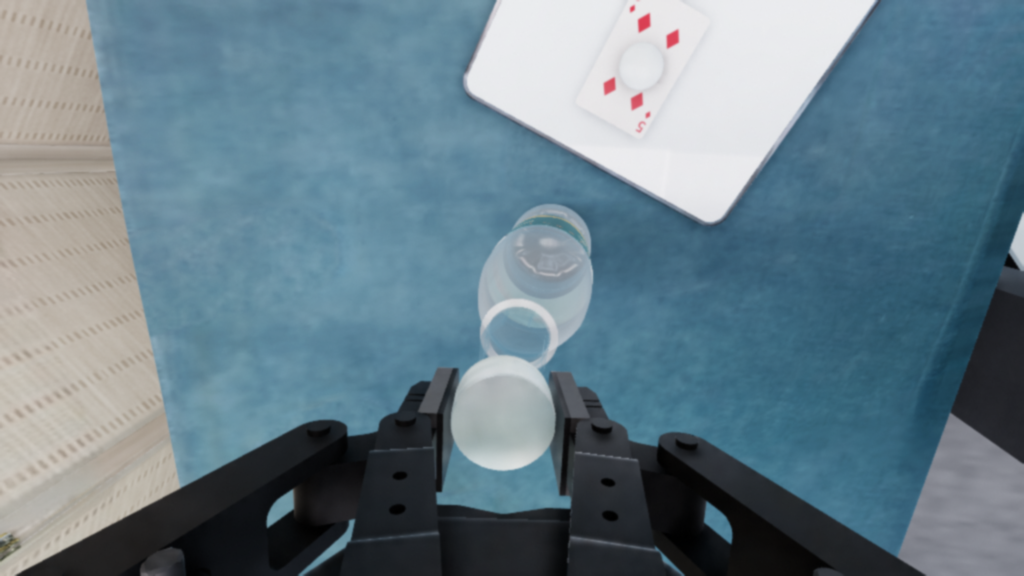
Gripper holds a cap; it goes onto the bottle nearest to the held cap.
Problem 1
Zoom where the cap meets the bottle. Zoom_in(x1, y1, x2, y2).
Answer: zoom_in(460, 280, 650, 470)
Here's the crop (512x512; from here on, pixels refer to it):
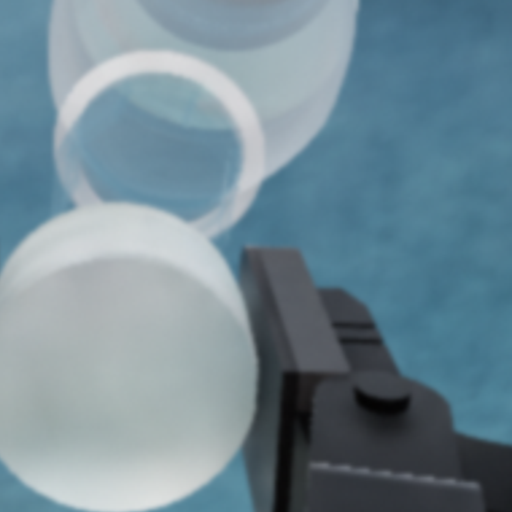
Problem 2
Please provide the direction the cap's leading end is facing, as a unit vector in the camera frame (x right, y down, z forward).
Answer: [-0.02, -0.22, 0.98]
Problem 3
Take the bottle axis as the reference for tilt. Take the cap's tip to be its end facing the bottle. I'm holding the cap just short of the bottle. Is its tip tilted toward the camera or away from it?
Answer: Away from the camera.
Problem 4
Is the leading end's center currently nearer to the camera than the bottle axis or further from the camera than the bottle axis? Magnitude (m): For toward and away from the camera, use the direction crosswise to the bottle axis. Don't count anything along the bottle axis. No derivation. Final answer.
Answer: further, 0.0076 m
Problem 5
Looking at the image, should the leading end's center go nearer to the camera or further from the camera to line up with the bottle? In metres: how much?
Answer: nearer, 0.0076 m
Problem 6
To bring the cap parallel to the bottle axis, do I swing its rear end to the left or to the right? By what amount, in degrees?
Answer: left, 8°
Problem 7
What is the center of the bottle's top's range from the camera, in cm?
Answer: 16.7 cm
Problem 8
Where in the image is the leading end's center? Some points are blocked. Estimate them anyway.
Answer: [116, 320]
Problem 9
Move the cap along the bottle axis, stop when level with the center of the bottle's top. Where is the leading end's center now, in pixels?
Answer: [138, 254]
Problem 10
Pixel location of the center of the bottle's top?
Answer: [140, 201]
